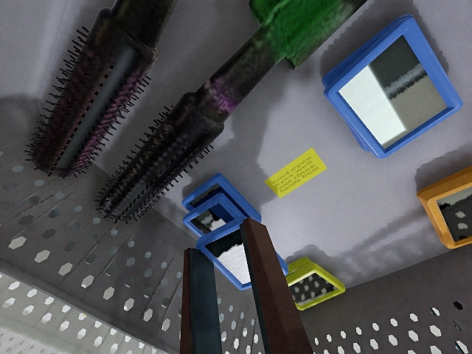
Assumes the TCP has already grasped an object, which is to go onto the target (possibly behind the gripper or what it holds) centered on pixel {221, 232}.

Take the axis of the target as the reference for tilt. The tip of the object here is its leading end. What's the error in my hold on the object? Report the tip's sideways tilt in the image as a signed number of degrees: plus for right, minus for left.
2°

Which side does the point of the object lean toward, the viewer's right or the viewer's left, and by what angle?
The viewer's right, 2°

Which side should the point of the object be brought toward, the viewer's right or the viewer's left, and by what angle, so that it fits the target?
The viewer's left, 2°

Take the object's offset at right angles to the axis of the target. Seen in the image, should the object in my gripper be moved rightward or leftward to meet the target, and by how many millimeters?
Leftward, 17.5 mm

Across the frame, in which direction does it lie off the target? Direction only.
right
